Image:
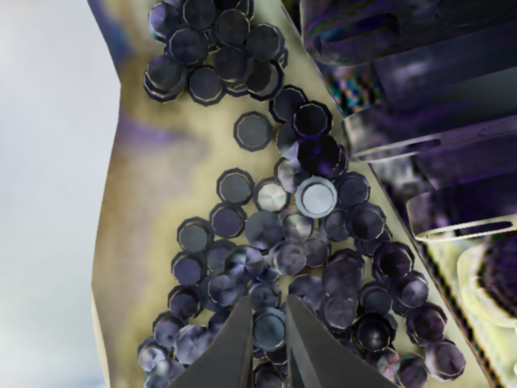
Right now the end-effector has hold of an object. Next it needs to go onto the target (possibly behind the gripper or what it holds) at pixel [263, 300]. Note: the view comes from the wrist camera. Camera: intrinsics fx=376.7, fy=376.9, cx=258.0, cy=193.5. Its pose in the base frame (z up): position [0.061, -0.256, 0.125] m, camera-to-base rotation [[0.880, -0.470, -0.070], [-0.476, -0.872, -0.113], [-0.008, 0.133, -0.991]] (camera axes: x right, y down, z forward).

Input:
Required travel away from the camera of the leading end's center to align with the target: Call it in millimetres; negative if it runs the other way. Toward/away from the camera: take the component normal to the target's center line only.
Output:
-6
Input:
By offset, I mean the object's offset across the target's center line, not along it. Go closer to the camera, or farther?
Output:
Closer.
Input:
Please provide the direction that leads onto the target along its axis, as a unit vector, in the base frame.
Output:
[0.00, 0.00, -1.00]
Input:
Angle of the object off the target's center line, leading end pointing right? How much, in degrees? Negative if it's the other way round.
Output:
-2
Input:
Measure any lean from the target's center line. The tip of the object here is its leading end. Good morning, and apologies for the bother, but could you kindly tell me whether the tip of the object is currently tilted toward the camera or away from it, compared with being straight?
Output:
Away
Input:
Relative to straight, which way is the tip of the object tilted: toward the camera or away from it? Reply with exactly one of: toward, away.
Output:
away
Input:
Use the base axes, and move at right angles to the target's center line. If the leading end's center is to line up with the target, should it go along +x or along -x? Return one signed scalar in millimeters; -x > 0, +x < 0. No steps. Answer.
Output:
-1
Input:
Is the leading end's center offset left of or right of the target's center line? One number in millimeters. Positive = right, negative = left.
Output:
2
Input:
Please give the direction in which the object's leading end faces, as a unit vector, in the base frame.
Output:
[-0.17, -0.26, -0.95]
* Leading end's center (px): (268, 328)
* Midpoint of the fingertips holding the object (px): (269, 311)
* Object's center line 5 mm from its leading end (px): (269, 331)
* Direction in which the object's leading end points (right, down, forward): [-0.01, 0.18, 0.98]
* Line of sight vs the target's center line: 23°
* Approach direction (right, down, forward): [0.01, -0.13, 0.99]
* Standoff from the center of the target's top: 8 mm
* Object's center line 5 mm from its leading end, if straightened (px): (269, 336)
